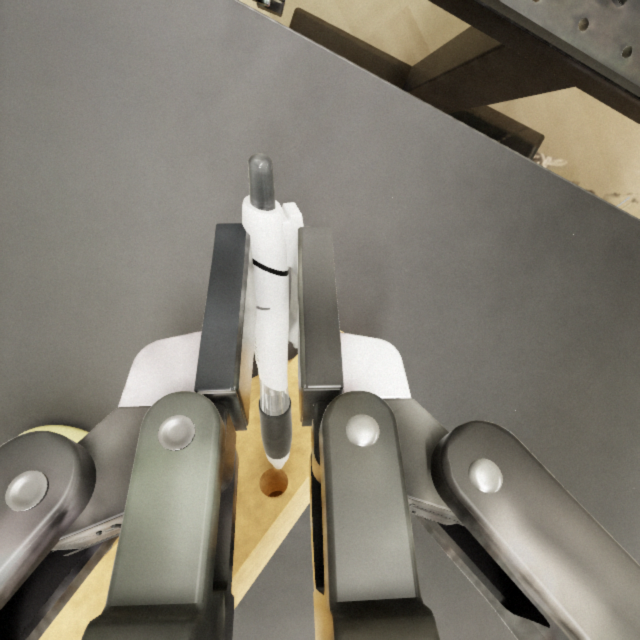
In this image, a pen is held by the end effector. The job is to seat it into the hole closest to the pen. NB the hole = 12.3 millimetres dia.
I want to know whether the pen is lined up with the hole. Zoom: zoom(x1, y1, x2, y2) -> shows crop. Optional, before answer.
zoom(240, 420, 350, 530)
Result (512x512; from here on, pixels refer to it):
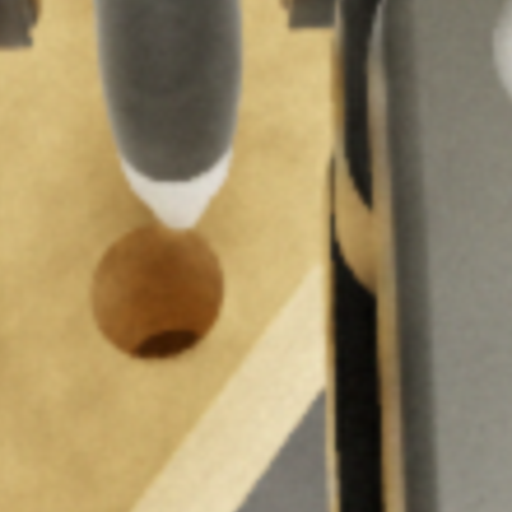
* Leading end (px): [180, 209]
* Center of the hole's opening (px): [157, 290]
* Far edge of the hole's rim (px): [148, 225]
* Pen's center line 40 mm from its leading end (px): [167, 6]
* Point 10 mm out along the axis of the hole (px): [150, 246]
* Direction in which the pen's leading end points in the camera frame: [-0.05, 0.67, 0.74]
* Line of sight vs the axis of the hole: 21°
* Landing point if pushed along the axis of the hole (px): [180, 213]
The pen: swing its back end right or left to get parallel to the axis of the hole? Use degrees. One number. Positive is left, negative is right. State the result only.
1
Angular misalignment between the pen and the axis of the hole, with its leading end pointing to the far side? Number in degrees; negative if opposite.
1
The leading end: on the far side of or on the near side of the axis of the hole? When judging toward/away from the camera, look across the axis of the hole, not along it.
Far side
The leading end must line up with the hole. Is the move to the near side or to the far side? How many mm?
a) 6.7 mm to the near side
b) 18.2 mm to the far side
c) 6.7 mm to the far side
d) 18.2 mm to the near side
a
